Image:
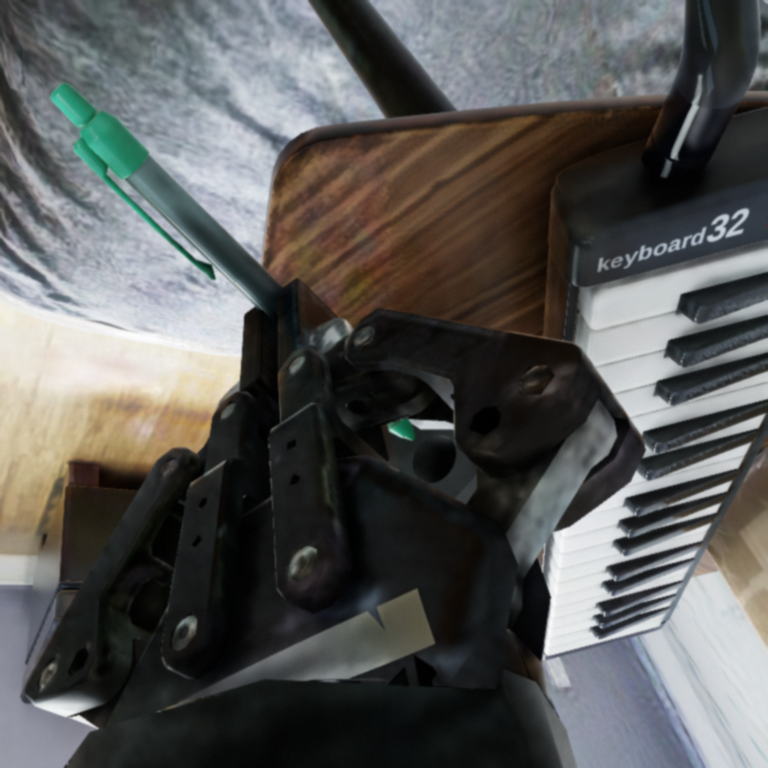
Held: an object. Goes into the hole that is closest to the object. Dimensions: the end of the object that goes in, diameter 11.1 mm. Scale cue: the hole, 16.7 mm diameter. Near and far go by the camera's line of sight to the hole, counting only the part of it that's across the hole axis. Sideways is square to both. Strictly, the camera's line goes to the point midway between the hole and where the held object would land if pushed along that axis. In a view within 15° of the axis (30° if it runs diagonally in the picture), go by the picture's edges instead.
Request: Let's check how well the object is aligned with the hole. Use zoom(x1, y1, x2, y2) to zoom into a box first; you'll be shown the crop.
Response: zoom(350, 370, 490, 510)
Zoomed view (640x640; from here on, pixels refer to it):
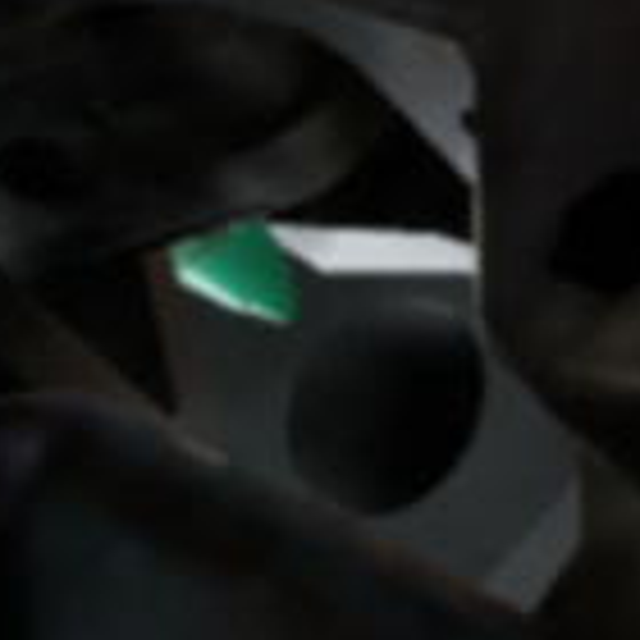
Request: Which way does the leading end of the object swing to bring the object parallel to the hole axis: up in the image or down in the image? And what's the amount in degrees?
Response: up, 9 degrees
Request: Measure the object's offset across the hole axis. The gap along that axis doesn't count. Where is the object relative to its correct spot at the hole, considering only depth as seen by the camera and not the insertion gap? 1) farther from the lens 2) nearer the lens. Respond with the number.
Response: 1
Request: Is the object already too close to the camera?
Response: No
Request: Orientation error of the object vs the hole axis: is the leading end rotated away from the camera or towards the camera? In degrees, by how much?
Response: towards, 10 degrees
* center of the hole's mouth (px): (383, 405)
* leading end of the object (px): (289, 311)
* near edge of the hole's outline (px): (462, 457)
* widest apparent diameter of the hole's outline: 233 px
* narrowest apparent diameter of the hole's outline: 182 px
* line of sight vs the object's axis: 51 degrees
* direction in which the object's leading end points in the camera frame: [0.58, 0.59, 0.55]
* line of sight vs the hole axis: 39 degrees
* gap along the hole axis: 3.2 mm
